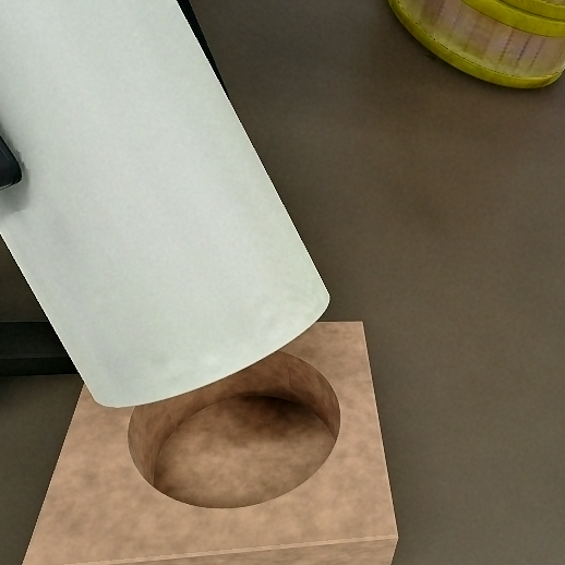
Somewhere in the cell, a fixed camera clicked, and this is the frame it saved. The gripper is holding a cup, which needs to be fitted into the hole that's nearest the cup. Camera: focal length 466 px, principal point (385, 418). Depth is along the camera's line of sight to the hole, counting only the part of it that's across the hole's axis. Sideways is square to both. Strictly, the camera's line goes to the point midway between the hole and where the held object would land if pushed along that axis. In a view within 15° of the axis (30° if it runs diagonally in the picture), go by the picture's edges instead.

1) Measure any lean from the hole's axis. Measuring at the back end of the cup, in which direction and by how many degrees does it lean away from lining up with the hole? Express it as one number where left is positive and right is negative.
+14°

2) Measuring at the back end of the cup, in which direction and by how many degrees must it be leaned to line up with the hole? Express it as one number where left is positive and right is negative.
-14°

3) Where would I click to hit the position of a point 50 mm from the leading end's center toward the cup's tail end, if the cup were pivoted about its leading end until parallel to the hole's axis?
(176, 175)

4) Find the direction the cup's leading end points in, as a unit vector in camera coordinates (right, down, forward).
[0.30, 0.81, 0.51]

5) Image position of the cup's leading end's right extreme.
(326, 291)

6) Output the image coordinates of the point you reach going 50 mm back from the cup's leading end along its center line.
(123, 165)

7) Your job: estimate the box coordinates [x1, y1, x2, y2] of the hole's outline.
[128, 346, 340, 507]

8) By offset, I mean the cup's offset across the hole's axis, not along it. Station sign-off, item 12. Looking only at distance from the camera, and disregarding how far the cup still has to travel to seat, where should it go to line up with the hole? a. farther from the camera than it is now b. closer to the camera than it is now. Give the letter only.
a

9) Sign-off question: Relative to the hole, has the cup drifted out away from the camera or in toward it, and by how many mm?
In toward the camera, 3.6 mm

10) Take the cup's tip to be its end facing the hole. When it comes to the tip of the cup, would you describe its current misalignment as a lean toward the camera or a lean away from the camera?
Toward

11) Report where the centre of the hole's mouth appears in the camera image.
(238, 416)

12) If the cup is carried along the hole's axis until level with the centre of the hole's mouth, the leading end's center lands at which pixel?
(237, 424)

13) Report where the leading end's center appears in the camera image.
(216, 338)
